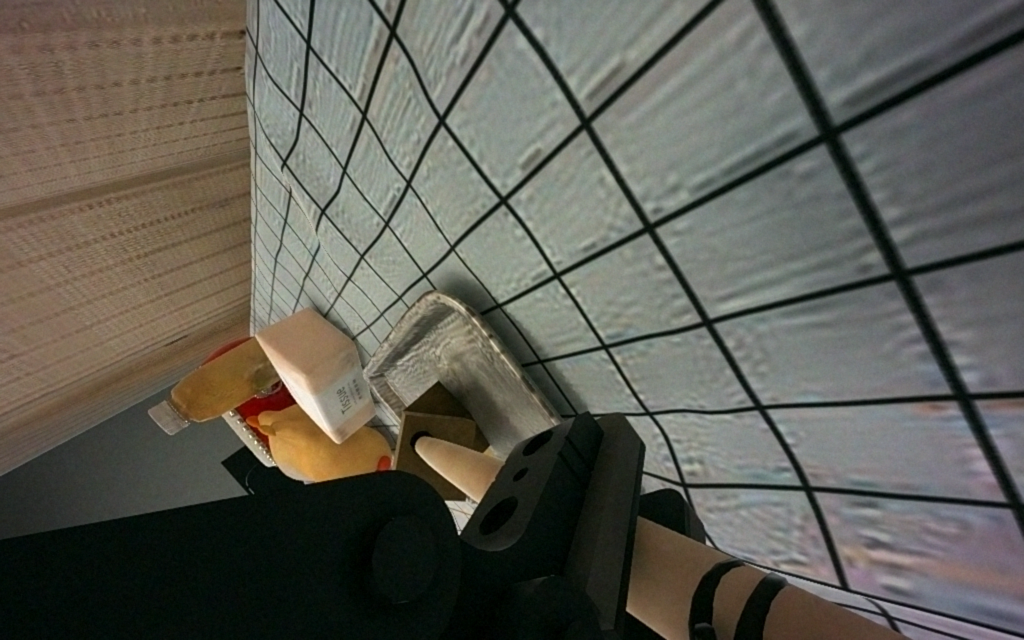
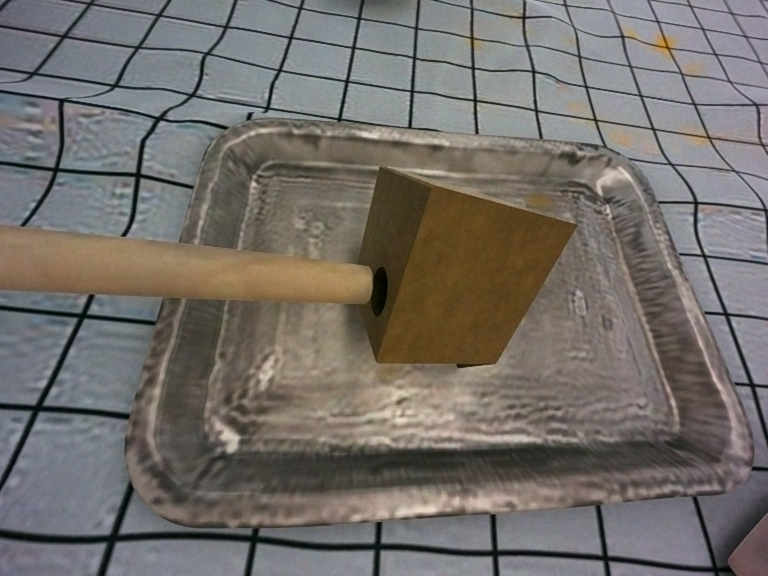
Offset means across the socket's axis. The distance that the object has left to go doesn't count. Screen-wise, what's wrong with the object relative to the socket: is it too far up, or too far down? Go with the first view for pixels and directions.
It's too far down on the screen.
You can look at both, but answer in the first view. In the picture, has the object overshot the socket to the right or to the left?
It has overshot to the right.
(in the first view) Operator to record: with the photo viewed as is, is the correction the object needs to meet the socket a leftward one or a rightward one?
Leftward
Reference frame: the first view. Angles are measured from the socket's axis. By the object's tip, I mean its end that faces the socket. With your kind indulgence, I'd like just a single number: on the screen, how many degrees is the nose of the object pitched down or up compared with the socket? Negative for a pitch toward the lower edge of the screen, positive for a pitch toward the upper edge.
-3°
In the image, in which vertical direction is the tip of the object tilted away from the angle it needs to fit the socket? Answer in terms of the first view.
Down
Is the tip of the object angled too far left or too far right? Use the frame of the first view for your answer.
Too far left
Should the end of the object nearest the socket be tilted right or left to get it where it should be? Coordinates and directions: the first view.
right
